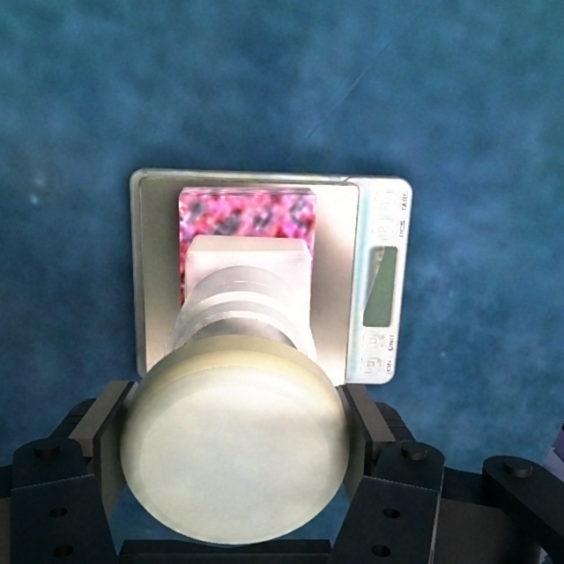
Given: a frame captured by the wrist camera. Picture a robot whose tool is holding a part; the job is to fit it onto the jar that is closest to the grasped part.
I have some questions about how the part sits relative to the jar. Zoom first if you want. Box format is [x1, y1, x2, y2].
[80, 220, 400, 540]
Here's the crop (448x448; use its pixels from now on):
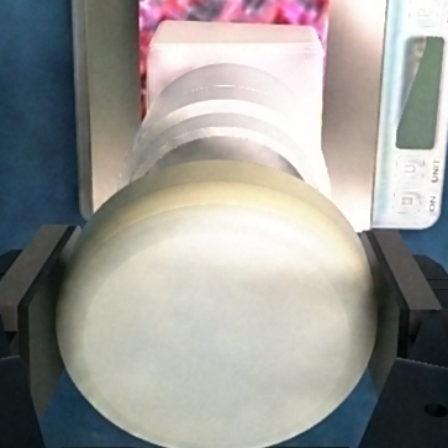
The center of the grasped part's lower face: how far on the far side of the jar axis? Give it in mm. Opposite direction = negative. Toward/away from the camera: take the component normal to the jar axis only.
0.3
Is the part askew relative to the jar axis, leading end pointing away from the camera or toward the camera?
Toward
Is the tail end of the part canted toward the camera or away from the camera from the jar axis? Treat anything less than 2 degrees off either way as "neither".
Away
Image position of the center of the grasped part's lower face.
(219, 291)
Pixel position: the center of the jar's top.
(223, 222)
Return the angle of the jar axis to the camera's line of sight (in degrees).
25.9 degrees
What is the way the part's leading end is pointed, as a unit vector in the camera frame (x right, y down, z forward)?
[-0.05, -0.38, 0.92]
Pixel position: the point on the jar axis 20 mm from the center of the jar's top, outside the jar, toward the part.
(220, 269)
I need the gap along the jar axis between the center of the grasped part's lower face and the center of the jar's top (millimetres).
27.8 mm
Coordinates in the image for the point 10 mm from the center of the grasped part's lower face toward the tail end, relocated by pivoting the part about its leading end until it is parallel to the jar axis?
(218, 322)
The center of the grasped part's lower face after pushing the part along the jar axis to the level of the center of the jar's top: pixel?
(224, 224)
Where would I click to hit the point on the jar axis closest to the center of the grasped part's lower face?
(218, 290)
